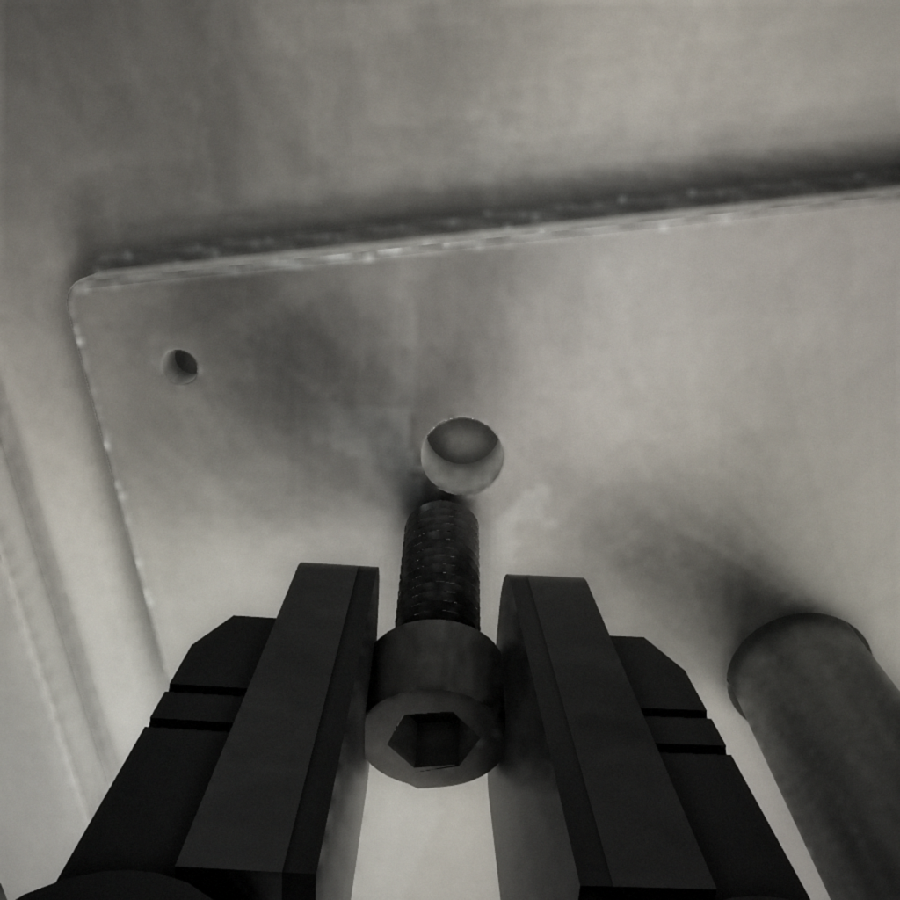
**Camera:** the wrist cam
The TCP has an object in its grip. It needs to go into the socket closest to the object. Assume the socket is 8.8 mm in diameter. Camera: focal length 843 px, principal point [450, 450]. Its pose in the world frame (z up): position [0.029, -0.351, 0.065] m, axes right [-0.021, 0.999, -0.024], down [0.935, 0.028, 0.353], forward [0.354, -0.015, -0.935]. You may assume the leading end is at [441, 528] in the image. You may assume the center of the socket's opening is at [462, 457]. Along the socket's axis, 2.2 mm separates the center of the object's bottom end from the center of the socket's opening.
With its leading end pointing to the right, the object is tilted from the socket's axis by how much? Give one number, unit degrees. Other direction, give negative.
-1

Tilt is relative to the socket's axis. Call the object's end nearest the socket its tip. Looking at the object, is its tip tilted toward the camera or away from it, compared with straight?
toward

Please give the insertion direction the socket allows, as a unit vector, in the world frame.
[0.00, 0.00, -1.00]

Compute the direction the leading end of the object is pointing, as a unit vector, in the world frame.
[-0.21, -0.01, -0.98]

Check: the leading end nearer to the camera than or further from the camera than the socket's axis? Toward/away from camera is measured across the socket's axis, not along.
Further

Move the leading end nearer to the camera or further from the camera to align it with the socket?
Nearer

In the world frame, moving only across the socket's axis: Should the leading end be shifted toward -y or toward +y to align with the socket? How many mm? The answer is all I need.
+y, 2.0 mm

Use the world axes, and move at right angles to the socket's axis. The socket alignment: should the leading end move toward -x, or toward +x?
-x

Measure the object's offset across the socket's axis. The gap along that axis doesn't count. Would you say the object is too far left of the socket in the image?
Yes

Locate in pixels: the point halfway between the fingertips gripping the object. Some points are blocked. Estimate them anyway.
[434, 708]

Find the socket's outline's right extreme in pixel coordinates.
[502, 459]

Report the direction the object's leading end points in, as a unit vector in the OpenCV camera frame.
[0.02, -0.55, 0.84]

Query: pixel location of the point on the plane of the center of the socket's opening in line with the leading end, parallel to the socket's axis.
[442, 520]

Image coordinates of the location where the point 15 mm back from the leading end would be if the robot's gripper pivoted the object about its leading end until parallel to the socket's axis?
[436, 598]

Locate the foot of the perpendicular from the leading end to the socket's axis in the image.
[461, 464]

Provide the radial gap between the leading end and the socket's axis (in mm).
8.0 mm
